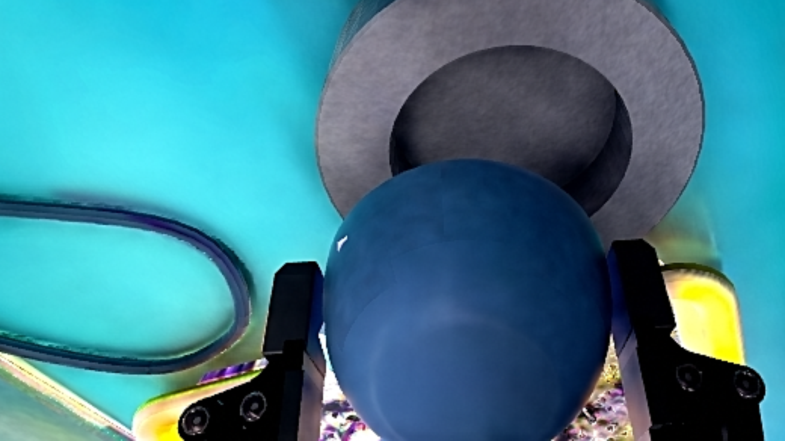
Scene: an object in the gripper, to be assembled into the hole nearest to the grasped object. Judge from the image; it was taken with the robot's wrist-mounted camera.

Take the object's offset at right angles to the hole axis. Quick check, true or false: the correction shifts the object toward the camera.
True
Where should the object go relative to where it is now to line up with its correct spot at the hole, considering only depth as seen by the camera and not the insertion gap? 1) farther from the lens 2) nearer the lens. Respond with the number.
2
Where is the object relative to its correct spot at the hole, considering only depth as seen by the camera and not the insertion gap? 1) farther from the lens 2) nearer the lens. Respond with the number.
1
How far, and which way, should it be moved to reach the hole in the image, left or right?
14 mm right
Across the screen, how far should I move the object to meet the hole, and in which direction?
14 mm to the right
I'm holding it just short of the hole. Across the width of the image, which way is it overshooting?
To the left.
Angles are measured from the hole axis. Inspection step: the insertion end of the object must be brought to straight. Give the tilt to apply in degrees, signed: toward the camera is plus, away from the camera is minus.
11°
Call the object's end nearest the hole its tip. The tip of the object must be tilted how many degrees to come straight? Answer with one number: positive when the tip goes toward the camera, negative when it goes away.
+11°
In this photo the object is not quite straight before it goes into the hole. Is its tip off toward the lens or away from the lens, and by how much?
Away from the lens, 11°
